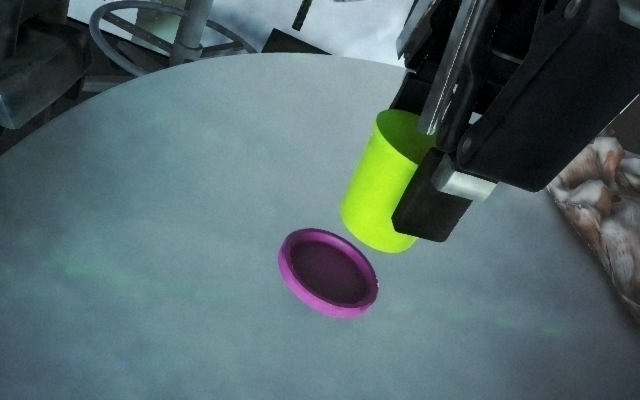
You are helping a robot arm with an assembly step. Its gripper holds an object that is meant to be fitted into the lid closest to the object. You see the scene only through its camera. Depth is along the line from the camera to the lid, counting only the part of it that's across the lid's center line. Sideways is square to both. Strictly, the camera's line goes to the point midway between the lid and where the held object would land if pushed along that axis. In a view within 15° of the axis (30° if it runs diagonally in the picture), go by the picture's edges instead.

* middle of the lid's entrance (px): [331, 265]
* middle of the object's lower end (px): [375, 224]
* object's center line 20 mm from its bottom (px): [395, 189]
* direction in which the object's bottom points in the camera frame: [-0.38, 0.76, 0.53]
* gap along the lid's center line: 26.3 mm
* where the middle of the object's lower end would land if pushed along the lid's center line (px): [350, 264]

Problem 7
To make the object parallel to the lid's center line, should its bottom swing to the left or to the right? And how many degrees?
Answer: 1 deg left

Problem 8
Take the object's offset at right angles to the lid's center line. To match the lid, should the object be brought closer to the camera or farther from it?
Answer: Closer

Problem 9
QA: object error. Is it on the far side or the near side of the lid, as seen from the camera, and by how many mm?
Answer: Far side, 8.8 mm
